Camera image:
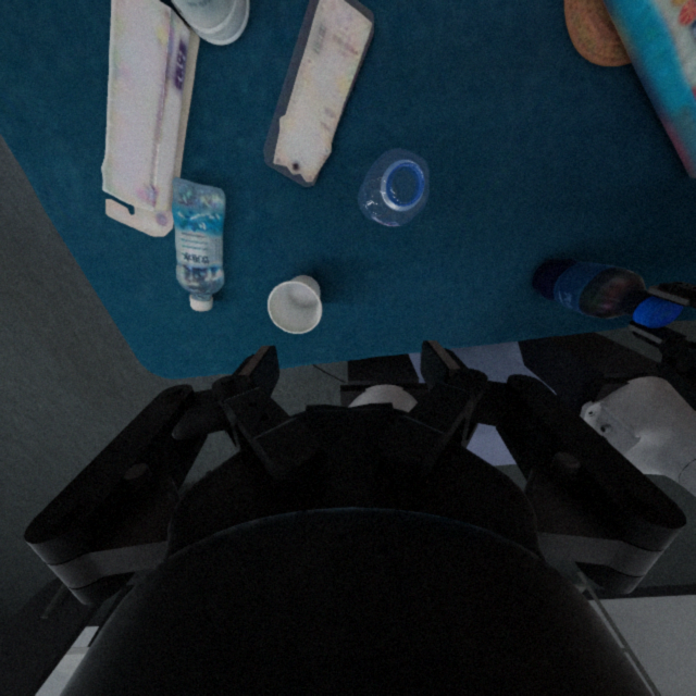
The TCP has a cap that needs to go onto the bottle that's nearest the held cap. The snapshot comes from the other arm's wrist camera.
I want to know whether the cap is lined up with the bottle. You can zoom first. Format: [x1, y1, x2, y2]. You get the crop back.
[586, 250, 696, 360]
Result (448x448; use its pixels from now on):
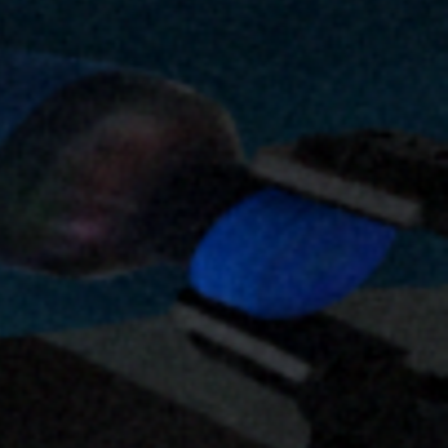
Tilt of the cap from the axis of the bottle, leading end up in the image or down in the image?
Up
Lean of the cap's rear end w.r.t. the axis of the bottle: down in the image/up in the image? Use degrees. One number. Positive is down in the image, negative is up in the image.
4
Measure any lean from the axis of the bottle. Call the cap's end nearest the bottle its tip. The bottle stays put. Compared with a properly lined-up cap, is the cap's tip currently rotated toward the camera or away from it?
The tip is rotated 3° toward the camera.
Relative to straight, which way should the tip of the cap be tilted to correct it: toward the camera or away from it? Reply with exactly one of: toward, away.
away
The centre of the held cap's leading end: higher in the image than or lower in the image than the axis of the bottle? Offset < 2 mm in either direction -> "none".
none
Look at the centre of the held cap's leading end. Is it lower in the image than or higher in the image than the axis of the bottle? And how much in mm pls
Lower, 1.2 mm
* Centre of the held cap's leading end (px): (264, 238)
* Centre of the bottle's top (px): (246, 227)
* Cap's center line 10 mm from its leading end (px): (306, 255)
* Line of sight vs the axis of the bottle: 52°
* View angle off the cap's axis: 56°
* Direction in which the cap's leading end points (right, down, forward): [-0.03, -0.54, 0.84]
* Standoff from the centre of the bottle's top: 3.3 mm
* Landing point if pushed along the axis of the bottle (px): (251, 234)
